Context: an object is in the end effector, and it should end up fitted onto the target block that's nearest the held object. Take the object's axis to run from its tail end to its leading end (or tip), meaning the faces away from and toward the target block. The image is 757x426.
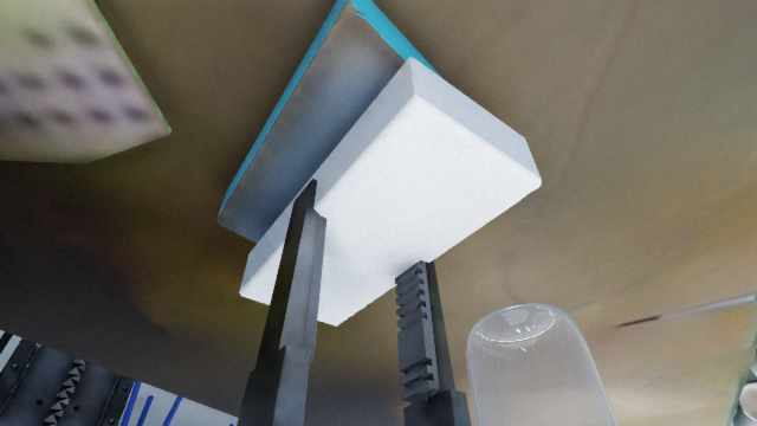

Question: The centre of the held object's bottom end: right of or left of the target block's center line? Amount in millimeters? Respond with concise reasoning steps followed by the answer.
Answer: Leading end at (366, 206), target block at (319, 174)
Gap along the axis ≈ 13.0 mm
Pushed straight on, it lands at (366, 181)
Its miss has a component of 47.7 px right
Scale that way ≈ 2.69 px/mm
Offset = 47.7 / 2.69 = 17.7 mm
Final answer: right, 17.7 mm

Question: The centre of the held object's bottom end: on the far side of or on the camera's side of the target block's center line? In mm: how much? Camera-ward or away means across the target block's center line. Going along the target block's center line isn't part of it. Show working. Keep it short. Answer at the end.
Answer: Leading end at (366, 206), target block at (319, 174)
Gap along the axis ≈ 13.0 mm
Pushed straight on, it lands at (366, 181)
Its miss has a component of 3.6 px away from the camera
Scale that way ≈ 1.98 px/mm
Offset = 3.6 / 1.98 = 1.8 mm
Final answer: far side, 1.8 mm

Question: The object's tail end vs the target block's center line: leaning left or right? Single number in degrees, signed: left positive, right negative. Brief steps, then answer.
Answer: Leading end at (366, 206)
10 mm back along its center line: (365, 228)
If it were straight, that would be at (366, 228)
The difference has a component of 0.2 px left
At about 2.95 px/mm, that's 0.2 / 2.95 = 0.1 mm
Its tail end leans asin(0.1 / 10) = 1° that way, so its leading end points right
Final answer: 1

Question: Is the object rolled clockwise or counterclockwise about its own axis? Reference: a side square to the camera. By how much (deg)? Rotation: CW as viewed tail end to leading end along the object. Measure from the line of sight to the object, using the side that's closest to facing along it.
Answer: clockwise, 34°

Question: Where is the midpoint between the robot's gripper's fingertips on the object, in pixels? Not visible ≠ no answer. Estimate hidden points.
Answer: (365, 221)

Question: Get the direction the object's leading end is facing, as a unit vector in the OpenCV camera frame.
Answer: [-0.01, -0.75, 0.67]

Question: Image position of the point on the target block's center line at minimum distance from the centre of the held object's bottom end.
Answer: (315, 199)
